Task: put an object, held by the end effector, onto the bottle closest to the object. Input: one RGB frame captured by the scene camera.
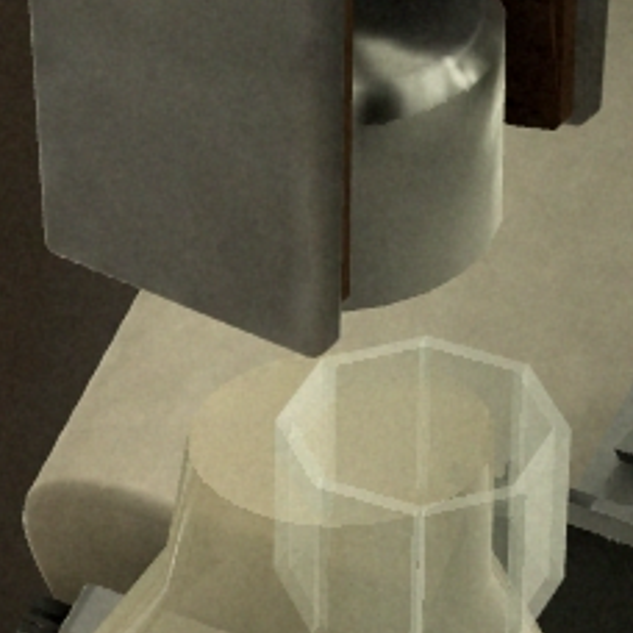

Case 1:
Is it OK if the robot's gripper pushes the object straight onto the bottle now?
No. Move the object 9 mm right. Then guide it straight on.
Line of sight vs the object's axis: 54°
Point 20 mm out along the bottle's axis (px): (429, 231)
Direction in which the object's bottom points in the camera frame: [0.06, 0.78, 0.62]
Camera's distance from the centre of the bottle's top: 55.0 cm
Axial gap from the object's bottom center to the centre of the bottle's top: 22 mm
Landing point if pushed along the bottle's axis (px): (316, 418)
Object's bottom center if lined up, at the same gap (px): (430, 209)
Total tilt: 1°
